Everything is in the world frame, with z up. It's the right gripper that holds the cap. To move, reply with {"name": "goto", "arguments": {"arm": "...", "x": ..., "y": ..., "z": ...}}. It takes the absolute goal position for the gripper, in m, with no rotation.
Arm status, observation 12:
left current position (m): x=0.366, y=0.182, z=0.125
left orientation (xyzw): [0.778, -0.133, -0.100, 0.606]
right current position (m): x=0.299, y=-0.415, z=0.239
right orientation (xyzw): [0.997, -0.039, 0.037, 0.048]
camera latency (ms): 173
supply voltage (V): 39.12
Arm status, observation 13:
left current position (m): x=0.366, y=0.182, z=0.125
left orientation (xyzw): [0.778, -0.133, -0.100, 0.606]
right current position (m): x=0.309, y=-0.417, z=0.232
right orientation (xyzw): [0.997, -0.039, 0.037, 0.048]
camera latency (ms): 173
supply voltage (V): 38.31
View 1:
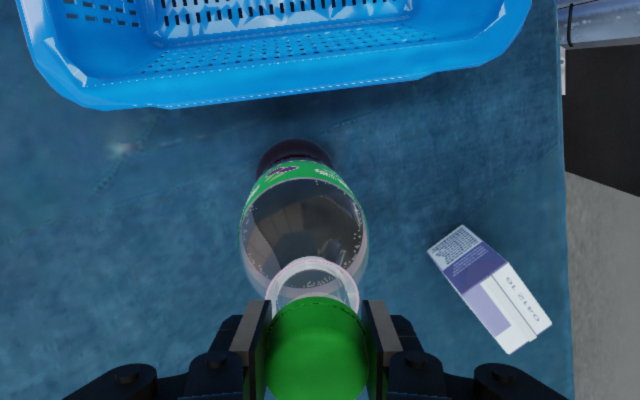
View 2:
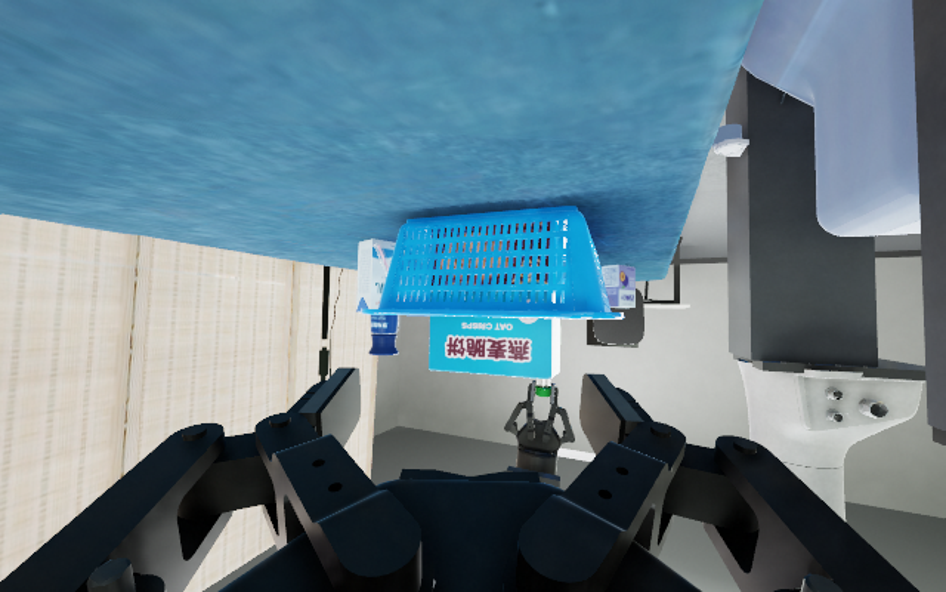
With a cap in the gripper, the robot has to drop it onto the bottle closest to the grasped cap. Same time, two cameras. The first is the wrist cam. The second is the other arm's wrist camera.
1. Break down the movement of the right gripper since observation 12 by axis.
x=0.010, y=-0.002, z=-0.007

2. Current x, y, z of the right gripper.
x=0.309, y=-0.417, z=0.232
